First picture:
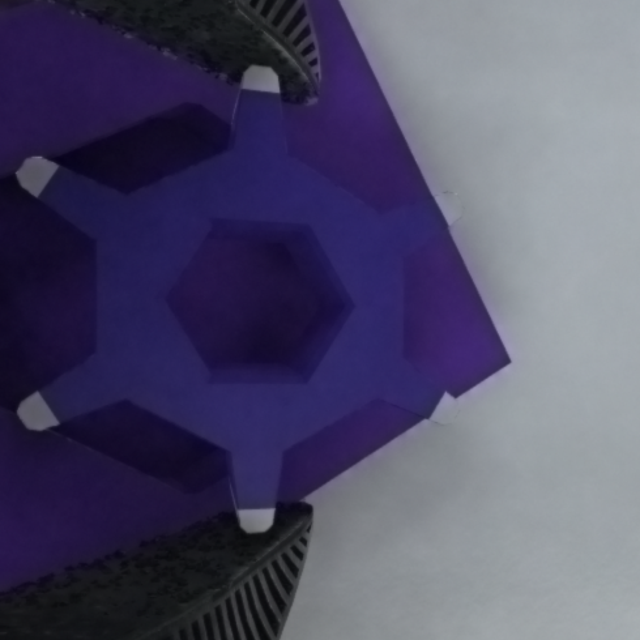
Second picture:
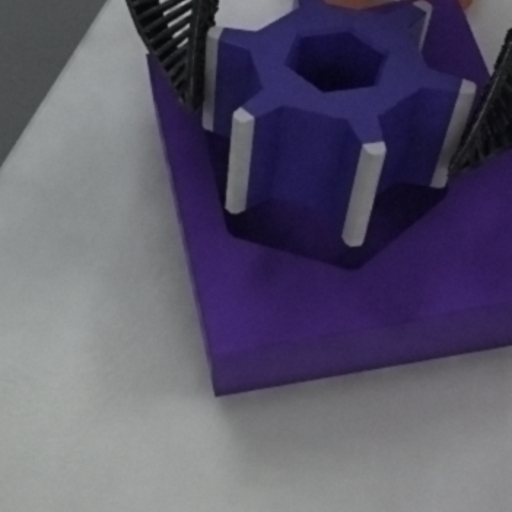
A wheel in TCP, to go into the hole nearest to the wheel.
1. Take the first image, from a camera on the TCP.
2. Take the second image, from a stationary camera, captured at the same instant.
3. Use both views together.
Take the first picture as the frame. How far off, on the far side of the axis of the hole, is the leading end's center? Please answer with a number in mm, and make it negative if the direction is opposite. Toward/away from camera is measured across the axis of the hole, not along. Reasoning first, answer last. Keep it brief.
The first picture: leading end at (245, 302), hole at (192, 300)
The second picture: leading end at (319, 152), hole at (322, 160)
Let g be the gap along the axis, d the offset away from the first picture's camera, and s the offset downward in the first picture
s ≈ 0.1 mm
In the first picture it looks 9.0 mm out along the axis: 0.25 g + 0.97 d = 9.0
In the second picture it looks 2.3 mm out along the axis: 0.49 g - 0.86 d + 0.13 s = 2.3
Solving: g = 14.4 mm, d = 5.6 mm
Answer: 5.6
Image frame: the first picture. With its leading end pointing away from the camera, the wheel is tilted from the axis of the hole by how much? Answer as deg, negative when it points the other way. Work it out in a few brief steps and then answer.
If it were straight, the wheel would be seen about 17° from end-on
It's seen about 3° from end-on
Its back end leans 17 - 3 = 14° nearer to the camera, so its leading end points further from the camera
Answer: 14
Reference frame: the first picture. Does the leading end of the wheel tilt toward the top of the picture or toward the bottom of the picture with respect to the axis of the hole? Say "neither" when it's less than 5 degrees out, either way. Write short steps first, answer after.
Leading end at (245, 302)
30 mm back along its center line: (255, 302)
If it were straight, that would be at (304, 303)
The difference has a component of 0.0 px toward the top of the picture
At about 6.22 px/mm, that's 0.0 / 6.22 = 0.0 mm
Its back end leans asin(0.0 / 30) = 0° that way
Answer: neither
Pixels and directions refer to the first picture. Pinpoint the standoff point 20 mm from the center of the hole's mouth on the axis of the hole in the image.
(223, 301)
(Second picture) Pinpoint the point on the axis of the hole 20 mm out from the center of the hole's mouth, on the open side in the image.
(326, 127)
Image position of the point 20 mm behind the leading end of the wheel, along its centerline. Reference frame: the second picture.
(328, 103)
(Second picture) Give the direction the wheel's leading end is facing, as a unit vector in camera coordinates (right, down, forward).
[0.08, 0.65, 0.75]
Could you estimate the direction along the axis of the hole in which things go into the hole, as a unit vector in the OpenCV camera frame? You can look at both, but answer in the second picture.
[0.18, 0.46, 0.87]
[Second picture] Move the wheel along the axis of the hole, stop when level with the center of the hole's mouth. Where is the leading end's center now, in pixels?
(316, 175)
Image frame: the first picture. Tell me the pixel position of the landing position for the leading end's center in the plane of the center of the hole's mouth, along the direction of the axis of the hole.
(222, 301)
